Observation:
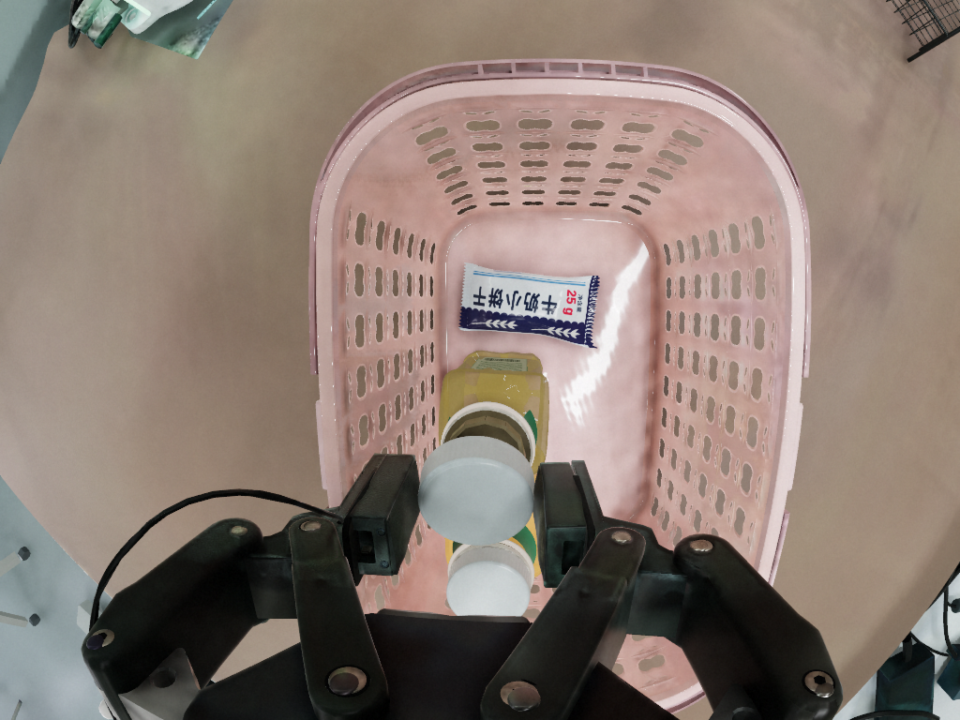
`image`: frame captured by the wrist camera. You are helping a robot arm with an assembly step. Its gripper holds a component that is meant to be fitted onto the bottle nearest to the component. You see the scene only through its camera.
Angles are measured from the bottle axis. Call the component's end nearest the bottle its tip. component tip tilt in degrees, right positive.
-6.6
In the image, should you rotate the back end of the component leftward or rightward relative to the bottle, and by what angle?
Leftward, 6.6°
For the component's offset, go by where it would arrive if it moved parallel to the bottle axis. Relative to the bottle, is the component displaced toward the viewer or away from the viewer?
Toward the viewer
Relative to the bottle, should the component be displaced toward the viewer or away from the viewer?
Away from the viewer
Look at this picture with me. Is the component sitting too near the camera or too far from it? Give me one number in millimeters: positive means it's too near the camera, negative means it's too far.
+3.4 mm
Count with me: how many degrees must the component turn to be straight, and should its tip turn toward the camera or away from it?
16.6 degrees, away from the camera.
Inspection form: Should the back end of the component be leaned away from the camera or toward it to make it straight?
The back end should be leaned 16.6° toward the camera.
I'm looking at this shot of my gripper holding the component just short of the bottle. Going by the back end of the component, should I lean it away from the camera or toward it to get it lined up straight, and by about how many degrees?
Toward the camera, 16.6°
